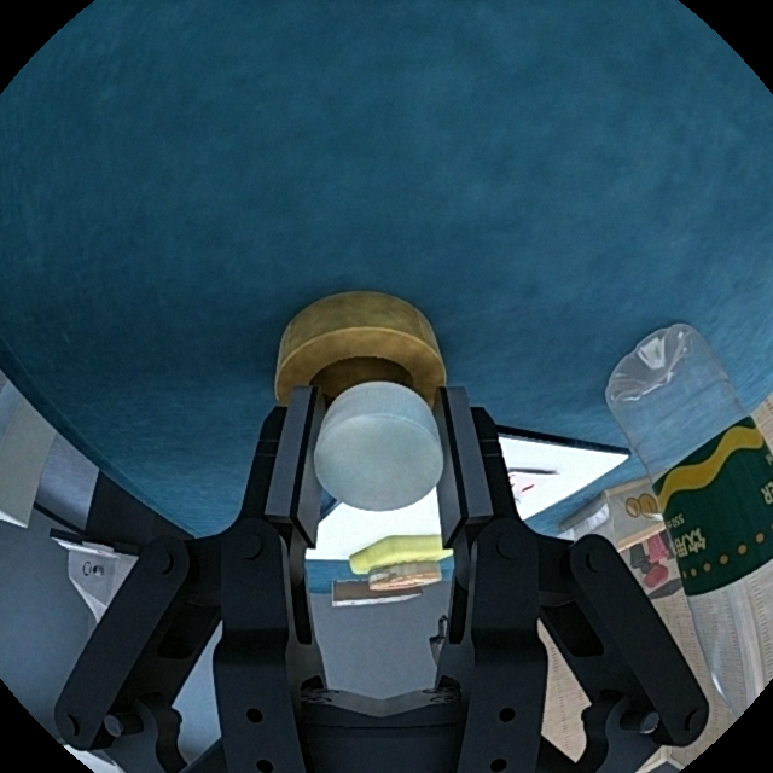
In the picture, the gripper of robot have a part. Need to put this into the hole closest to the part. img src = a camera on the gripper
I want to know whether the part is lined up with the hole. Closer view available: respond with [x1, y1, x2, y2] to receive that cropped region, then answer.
[200, 280, 470, 550]
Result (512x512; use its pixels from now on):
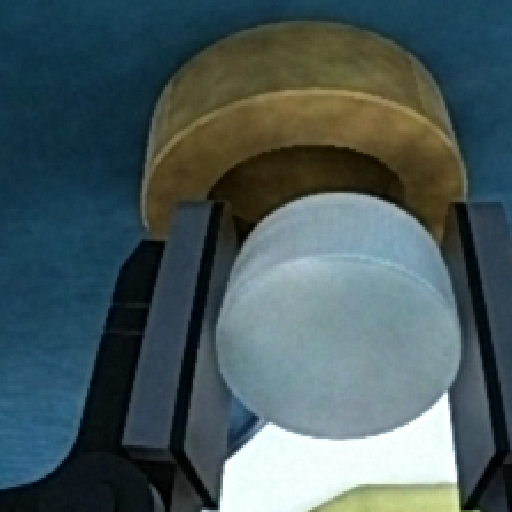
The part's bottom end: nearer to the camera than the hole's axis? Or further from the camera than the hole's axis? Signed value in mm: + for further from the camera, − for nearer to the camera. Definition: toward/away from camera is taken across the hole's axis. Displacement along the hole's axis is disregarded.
0.3
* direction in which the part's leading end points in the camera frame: [-0.01, -0.45, 0.89]
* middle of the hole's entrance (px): (306, 217)
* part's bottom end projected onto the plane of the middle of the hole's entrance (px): (331, 215)
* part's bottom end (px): (340, 286)
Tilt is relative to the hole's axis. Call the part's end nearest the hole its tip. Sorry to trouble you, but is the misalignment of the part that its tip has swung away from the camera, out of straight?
Yes
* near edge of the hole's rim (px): (296, 145)
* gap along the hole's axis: 13.1 mm
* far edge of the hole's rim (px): (313, 273)
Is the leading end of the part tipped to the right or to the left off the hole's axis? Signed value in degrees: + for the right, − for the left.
5
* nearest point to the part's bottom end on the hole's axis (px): (312, 288)
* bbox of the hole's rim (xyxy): [202, 144, 408, 274]
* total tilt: 24°
